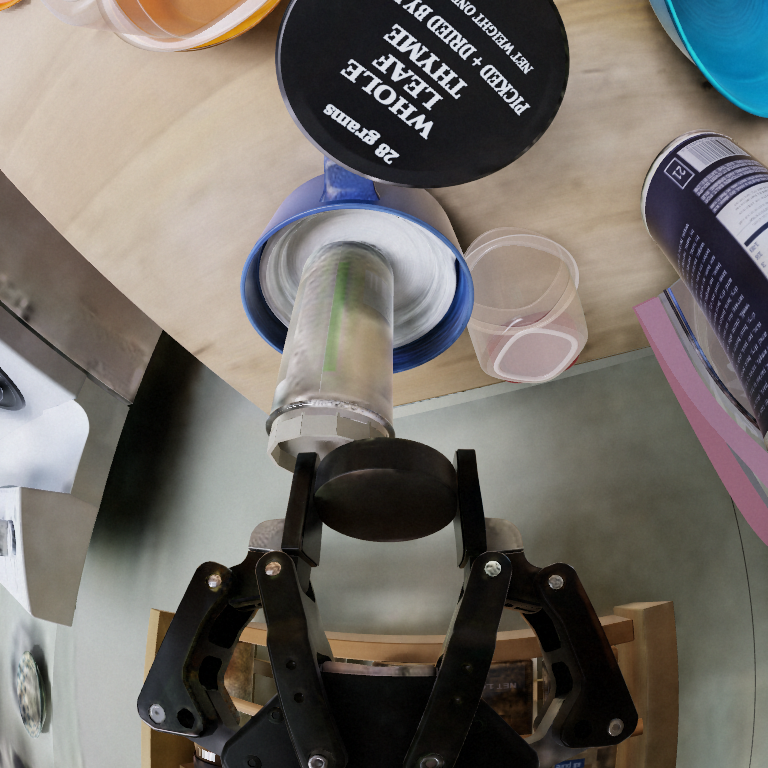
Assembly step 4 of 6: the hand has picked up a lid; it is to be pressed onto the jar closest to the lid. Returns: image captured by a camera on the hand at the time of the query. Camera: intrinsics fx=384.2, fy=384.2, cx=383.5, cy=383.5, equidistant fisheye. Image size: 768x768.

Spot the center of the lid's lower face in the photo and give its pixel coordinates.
(386, 482)
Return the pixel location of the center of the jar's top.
(327, 461)
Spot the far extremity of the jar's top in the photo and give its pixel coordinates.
(330, 482)
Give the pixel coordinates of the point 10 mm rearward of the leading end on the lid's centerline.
(385, 506)
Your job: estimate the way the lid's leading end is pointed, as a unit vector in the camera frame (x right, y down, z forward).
[0.02, -0.65, 0.76]
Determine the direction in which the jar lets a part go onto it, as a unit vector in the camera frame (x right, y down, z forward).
[0.01, -0.82, 0.57]
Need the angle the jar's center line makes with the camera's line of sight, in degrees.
67.4°
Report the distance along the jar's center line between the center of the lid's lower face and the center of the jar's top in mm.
6 mm
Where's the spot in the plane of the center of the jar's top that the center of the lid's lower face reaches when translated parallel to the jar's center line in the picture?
(386, 466)
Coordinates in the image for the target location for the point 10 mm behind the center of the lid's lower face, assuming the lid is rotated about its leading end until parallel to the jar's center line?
(386, 509)
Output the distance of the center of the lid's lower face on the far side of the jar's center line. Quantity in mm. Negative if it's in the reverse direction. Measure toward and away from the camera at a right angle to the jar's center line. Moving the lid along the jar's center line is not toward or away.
1
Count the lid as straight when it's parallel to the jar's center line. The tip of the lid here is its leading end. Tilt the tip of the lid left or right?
Left
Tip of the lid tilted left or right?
Right
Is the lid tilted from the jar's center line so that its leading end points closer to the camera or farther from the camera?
Farther
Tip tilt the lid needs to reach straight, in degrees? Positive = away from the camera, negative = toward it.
-14.5°
